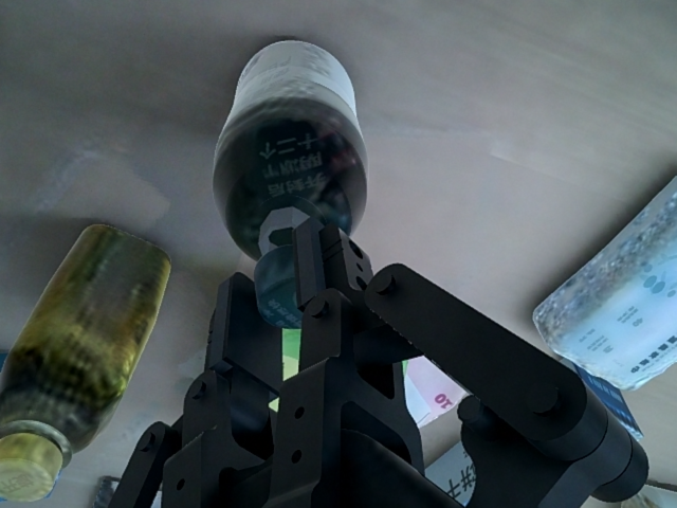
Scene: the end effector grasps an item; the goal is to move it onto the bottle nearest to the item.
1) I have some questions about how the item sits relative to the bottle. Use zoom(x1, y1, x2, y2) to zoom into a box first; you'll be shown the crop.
zoom(230, 170, 370, 310)
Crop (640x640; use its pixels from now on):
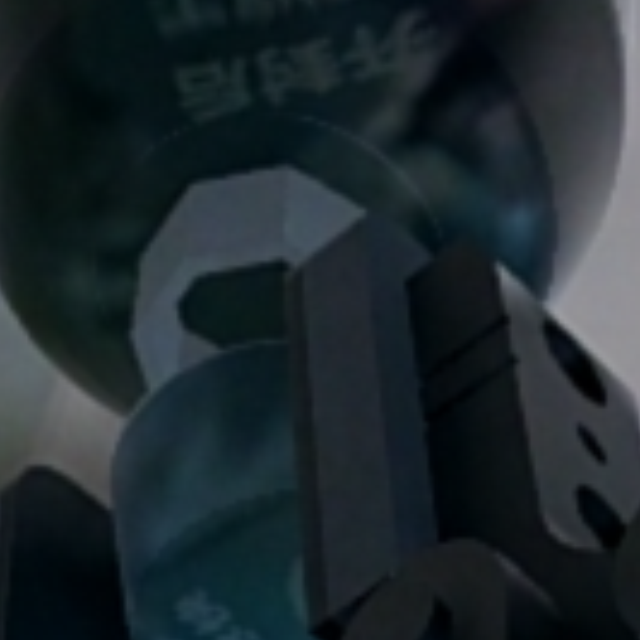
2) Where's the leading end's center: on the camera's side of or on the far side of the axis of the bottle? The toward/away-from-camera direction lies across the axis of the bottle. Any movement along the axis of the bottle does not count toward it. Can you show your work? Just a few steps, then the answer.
Leading end at (286, 462), bottle at (262, 355)
Gap along the axis ≈ 18.5 mm
Pushed straight on, it lands at (292, 323)
Its miss has a component of 32.9 px towards the camera
Scale that way ≈ 11.35 px/mm
Offset = 32.9 / 11.35 = 2.9 mm
Final answer: Camera's side
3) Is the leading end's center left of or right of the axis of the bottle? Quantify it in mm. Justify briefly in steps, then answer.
Leading end at (286, 462), bottle at (262, 355)
Gap along the axis ≈ 18.5 mm
Pushed straight on, it lands at (292, 323)
Its miss has a component of 28.3 px right
Scale that way ≈ 13.27 px/mm
Offset = 28.3 / 13.27 = 2.1 mm
Final answer: Right, 2.1 mm
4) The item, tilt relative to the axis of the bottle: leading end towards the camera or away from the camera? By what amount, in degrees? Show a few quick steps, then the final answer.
If it were straight, the item would be seen about 34° from end-on
It's seen about 43° from end-on
Its tail end leans 43 - 34 = 9° away from the camera, so its leading end points towards the camera
Final answer: Towards, 9 degrees
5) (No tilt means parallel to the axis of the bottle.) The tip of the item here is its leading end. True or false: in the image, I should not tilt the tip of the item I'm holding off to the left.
True
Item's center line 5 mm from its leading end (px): (294, 512)
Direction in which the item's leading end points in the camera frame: [-0.17, -0.65, 0.74]
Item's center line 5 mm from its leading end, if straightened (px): (284, 504)
